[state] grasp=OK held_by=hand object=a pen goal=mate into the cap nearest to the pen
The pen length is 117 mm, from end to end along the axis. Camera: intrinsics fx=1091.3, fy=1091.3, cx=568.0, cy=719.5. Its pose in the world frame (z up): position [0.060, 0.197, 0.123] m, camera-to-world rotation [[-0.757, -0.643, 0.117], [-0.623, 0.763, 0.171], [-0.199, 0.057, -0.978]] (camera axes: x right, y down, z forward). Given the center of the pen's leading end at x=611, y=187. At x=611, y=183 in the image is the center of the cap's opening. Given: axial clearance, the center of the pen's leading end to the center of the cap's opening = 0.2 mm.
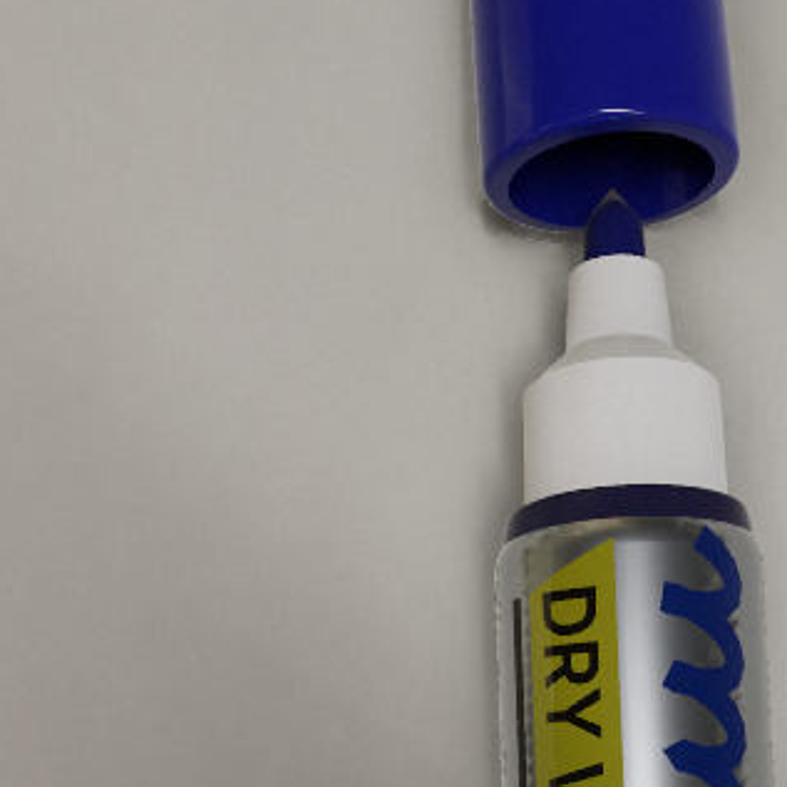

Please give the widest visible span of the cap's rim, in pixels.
208

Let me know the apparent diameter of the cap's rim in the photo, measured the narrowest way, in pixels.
92

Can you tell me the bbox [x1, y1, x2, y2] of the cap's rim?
[509, 130, 714, 226]

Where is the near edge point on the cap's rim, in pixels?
x=606, y=132

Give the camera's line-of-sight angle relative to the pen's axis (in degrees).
60

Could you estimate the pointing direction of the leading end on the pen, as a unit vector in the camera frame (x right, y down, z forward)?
[-0.04, -1.00, 0.07]

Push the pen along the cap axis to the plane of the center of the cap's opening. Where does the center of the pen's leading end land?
x=611, y=184

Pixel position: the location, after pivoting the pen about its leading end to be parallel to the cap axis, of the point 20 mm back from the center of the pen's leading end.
x=635, y=456

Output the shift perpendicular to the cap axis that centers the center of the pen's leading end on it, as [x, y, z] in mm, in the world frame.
[0.0, 0.0, 0.2]

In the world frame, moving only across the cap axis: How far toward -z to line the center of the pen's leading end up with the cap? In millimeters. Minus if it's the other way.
-0.2

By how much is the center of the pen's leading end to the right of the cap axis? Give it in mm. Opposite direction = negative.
0.0

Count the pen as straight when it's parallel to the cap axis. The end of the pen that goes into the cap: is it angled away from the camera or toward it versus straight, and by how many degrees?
Away from the camera, 7°

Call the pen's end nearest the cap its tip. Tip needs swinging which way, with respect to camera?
Toward the camera.

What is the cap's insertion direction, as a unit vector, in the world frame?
[0.70, -0.71, 0.00]

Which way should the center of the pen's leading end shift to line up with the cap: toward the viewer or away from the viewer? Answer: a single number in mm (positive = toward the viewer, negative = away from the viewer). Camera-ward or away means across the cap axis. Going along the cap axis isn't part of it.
0.2
